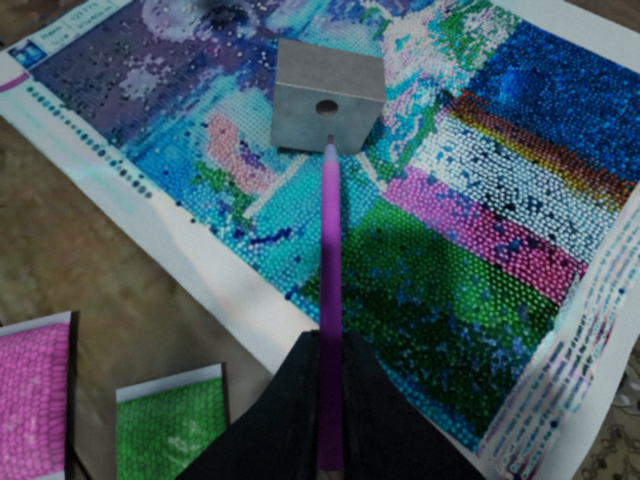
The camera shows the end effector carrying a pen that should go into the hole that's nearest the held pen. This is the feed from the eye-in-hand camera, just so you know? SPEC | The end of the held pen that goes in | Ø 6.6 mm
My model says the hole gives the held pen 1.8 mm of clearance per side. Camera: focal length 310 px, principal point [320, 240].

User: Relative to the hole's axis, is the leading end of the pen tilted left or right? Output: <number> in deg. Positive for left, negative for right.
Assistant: 0
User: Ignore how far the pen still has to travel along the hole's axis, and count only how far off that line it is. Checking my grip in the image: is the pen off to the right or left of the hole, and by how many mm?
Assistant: Right, 1.6 mm
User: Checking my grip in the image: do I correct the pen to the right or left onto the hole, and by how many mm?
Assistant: Left, 1.6 mm
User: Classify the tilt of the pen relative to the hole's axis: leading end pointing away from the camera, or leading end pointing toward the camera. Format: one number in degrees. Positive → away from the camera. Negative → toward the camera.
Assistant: +6
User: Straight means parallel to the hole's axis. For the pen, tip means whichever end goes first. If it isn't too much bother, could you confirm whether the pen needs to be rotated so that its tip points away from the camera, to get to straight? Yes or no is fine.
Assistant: No
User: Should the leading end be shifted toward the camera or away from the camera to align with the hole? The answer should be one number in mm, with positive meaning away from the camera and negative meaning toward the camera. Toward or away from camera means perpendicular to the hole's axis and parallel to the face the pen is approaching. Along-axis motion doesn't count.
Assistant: +0.2
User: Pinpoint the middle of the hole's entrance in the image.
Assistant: [326, 108]
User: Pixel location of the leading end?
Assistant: [330, 136]
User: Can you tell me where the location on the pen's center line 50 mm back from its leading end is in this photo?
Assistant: [330, 241]
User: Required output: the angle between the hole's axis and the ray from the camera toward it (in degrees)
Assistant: 47°
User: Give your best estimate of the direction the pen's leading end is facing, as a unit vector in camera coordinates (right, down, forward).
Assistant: [0.02, -0.90, 0.43]
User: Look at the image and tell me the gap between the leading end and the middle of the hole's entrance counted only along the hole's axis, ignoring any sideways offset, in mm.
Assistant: 15.1 mm
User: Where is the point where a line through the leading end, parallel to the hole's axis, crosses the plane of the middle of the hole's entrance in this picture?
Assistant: [330, 108]
